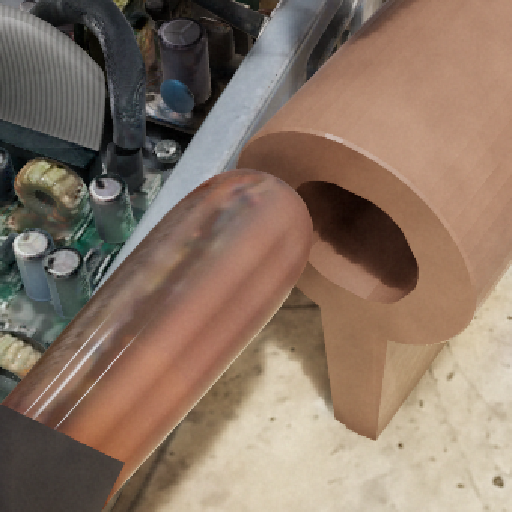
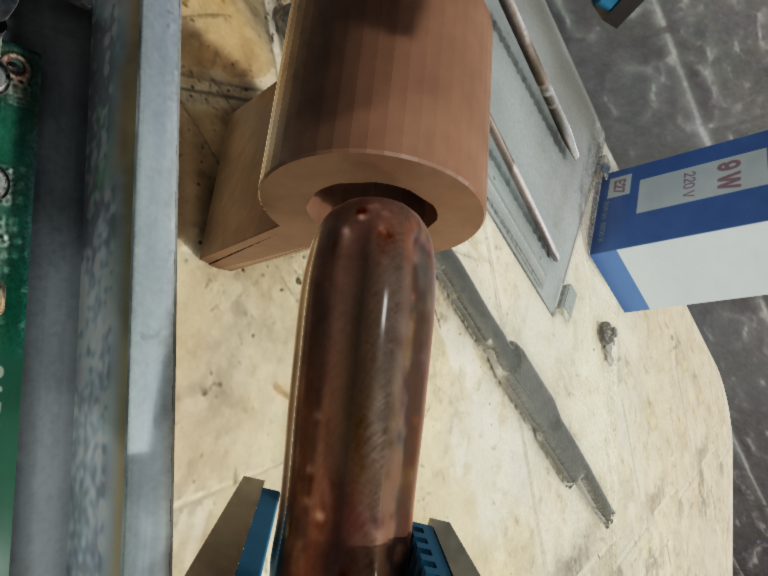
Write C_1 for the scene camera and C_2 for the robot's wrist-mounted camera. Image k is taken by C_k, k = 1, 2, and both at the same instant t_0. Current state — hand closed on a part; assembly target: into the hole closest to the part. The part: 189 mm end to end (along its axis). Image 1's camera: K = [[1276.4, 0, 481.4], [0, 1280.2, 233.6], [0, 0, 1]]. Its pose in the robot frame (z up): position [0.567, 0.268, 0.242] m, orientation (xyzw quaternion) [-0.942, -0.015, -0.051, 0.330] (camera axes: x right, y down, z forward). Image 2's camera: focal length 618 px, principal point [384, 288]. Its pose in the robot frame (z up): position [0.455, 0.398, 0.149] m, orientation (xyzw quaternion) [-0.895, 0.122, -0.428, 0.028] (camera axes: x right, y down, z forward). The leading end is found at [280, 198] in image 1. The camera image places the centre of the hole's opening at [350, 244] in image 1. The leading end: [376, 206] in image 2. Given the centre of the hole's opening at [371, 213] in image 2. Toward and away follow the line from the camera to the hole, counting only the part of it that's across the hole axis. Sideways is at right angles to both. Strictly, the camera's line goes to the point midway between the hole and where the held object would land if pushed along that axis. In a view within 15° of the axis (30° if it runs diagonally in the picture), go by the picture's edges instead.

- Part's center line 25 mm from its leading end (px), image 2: [364, 329]
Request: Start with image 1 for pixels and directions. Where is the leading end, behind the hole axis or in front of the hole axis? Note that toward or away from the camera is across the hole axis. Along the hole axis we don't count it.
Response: In front
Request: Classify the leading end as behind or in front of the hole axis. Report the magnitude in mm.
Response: 6.1 mm in front
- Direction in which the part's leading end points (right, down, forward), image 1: [0.48, -0.66, 0.58]
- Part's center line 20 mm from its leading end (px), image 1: [209, 278]
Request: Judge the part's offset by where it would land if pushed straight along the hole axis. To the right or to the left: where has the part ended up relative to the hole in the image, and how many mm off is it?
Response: To the left, 14.2 mm
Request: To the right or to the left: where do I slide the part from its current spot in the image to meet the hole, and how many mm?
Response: To the right, 14.2 mm
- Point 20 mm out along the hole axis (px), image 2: [362, 297]
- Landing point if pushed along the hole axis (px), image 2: [379, 179]
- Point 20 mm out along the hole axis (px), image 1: [285, 322]
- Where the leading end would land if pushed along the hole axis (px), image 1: [301, 176]
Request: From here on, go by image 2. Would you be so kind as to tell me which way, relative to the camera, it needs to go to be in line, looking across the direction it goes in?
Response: Away from the camera
